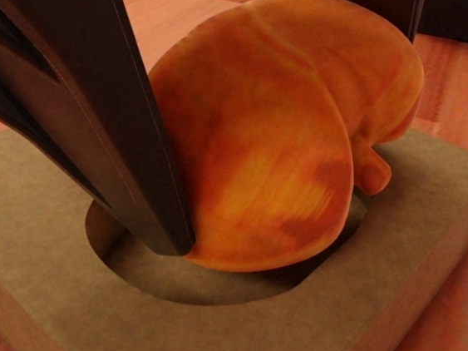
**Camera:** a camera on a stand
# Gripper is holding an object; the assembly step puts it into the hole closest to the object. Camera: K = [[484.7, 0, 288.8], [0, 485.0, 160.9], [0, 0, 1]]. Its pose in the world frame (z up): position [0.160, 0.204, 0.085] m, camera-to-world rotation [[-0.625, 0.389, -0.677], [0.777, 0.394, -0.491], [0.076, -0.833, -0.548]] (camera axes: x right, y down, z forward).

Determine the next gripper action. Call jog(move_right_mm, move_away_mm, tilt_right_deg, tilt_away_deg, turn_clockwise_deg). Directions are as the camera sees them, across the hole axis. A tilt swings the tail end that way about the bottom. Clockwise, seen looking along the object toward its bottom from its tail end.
jog(-5.9, -3.4, 5, 13, 0)

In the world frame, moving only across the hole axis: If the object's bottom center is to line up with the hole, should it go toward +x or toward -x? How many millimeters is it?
+x, 6.3 mm

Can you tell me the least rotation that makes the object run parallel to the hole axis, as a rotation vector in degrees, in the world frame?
[4, -13, 0]

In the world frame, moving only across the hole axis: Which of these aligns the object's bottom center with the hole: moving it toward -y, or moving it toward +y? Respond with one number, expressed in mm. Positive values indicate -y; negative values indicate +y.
2.4

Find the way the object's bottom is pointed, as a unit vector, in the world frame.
[-0.23, -0.07, -0.97]

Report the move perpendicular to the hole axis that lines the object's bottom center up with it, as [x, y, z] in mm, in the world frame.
[6.3, -2.4, 0.0]
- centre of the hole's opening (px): (248, 182)
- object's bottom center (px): (279, 139)
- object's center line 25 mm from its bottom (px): (274, 29)
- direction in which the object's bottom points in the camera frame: [0.02, 0.69, 0.72]
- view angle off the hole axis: 54°
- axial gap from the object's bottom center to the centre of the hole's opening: 8.9 mm
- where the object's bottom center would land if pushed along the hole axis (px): (276, 174)
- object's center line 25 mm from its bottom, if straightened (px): (288, 16)
